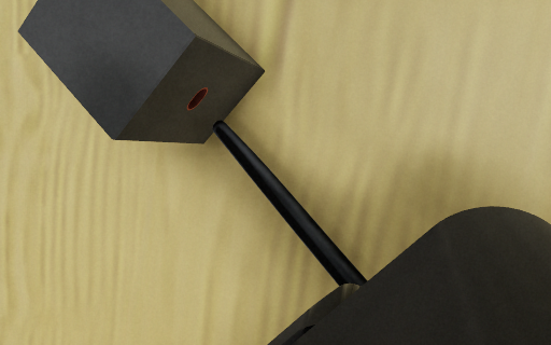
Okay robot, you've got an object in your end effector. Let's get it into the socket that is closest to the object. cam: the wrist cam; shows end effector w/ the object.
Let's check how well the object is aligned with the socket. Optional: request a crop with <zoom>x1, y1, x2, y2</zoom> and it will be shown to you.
<zoom>110, 60, 280, 230</zoom>
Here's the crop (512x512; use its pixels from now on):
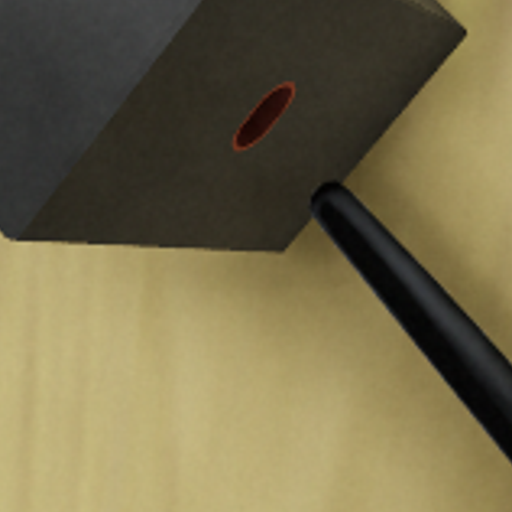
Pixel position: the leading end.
(318, 188)
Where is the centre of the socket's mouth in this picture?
(263, 117)
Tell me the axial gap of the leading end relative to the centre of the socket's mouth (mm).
5.7 mm
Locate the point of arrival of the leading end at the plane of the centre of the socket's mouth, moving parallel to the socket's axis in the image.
(280, 149)
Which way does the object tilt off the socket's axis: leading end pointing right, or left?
Right
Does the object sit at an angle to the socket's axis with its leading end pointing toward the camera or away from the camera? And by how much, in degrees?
Away, 1.0°
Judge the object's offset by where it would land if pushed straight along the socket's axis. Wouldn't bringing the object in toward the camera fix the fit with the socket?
Yes
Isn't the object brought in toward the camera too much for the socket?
No
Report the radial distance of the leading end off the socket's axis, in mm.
7.9 mm
